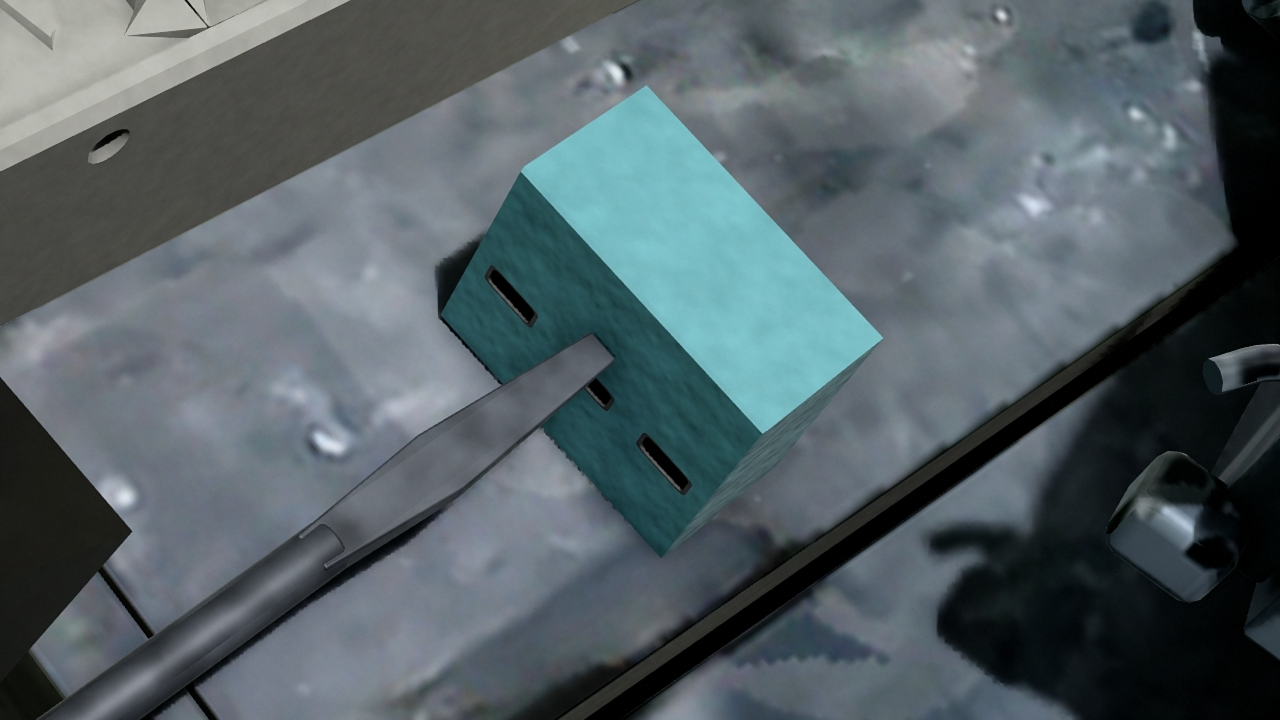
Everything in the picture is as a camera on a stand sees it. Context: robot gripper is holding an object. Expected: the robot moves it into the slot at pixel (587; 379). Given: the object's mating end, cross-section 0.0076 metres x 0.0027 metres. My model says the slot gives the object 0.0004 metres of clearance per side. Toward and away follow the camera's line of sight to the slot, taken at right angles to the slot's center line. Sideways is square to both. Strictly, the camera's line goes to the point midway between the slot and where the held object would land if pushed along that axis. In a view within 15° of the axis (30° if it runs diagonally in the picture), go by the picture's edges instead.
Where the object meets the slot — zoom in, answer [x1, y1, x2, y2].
[430, 220, 690, 480]
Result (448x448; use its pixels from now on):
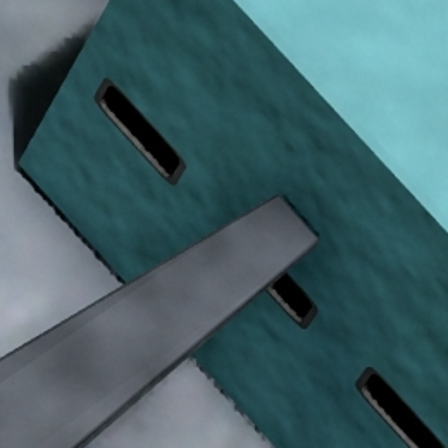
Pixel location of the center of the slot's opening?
(270, 275)
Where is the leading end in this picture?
(298, 218)
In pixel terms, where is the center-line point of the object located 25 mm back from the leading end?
(63, 389)
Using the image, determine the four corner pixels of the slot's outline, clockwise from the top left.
(241, 225), (313, 304), (299, 324), (228, 246)
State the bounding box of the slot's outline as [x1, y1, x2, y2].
[228, 225, 313, 324]
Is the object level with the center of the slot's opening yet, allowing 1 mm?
yes
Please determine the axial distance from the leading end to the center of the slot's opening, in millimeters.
0 mm
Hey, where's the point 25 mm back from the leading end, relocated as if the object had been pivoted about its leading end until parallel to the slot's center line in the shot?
(67, 387)
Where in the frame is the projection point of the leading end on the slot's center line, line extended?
(268, 276)
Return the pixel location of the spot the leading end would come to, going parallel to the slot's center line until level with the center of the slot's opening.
(300, 216)
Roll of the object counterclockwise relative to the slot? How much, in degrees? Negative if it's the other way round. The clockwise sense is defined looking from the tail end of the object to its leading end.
0
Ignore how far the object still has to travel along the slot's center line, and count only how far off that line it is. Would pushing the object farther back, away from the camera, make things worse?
No
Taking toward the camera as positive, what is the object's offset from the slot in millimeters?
8 mm
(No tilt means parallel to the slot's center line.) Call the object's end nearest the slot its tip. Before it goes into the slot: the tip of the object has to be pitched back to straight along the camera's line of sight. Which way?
Away from the lens
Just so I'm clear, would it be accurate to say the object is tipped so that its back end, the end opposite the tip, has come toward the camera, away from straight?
No
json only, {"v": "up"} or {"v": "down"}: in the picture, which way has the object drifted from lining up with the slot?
{"v": "up"}
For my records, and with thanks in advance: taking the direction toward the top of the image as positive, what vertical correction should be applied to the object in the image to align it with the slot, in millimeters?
-2 mm
